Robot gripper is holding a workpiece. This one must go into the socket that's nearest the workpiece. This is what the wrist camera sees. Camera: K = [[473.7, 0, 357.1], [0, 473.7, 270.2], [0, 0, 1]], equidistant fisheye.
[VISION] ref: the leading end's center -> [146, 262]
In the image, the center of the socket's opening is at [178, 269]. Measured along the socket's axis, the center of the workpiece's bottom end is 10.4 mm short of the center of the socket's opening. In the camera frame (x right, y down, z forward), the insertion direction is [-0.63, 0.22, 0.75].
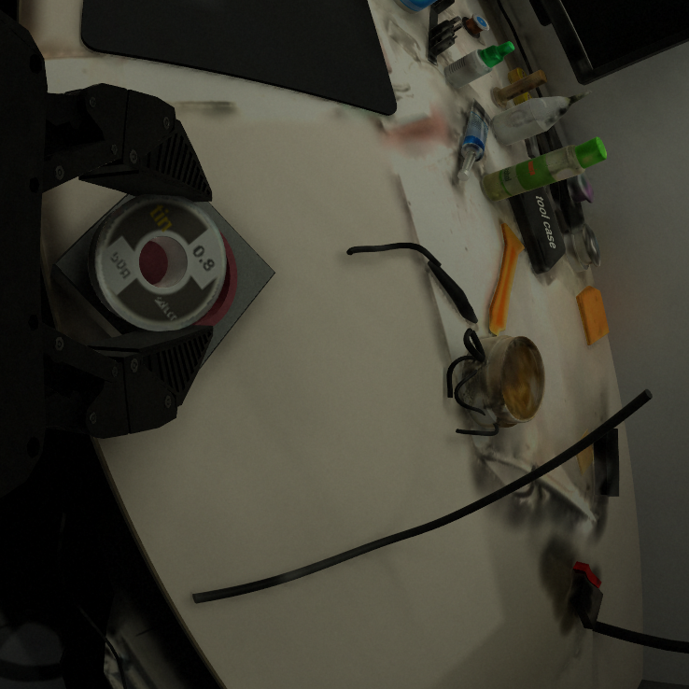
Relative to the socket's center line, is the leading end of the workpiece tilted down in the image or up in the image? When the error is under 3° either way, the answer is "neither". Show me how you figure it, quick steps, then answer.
Leading end at [146, 262]
30 mm back along its center line: [163, 263]
If it were straight, that would be at [164, 245]
The difference has a component of 17.0 px down in the image
At about 2.36 px/mm, that's 17.0 / 2.36 = 7.2 mm
Its tail end leans asin(7.2 / 30) = 14° that way, so its leading end points up in the image
Final answer: up
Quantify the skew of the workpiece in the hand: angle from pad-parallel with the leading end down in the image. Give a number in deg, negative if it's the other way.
-2
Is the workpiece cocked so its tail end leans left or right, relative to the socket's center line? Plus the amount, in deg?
right, 2°
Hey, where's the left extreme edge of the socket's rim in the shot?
[121, 258]
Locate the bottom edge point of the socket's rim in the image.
[172, 328]
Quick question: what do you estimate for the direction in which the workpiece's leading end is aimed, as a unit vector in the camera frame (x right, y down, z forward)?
[-0.63, -0.02, 0.78]
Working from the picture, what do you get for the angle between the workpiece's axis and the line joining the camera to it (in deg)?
14°
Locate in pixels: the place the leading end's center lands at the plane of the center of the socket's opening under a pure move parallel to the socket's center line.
[141, 267]
